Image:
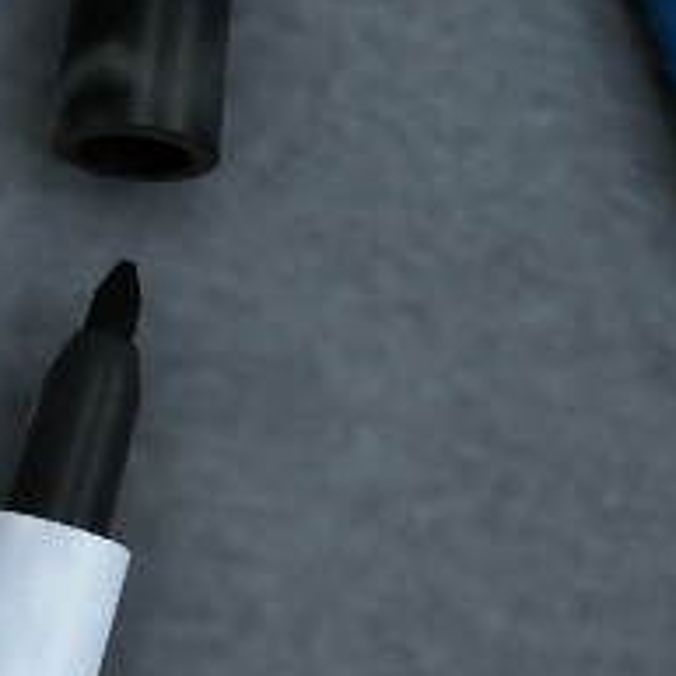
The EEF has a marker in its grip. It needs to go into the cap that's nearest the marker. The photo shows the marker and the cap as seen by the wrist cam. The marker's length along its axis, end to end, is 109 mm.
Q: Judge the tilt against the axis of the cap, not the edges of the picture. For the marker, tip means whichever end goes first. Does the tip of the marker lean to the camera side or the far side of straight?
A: It leans to the far side, by 3°.
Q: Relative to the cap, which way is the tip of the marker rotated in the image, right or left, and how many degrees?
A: Right, 9 degrees
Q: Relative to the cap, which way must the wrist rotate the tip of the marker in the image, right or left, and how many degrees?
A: Left, 9 degrees
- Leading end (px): [128, 262]
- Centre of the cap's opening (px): [133, 156]
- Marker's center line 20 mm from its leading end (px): [63, 497]
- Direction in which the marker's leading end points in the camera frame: [0.25, -0.92, 0.28]
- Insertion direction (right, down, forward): [0.10, -0.97, 0.23]
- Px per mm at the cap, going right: 11.9
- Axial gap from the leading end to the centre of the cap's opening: 9.7 mm
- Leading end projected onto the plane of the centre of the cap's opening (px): [140, 149]
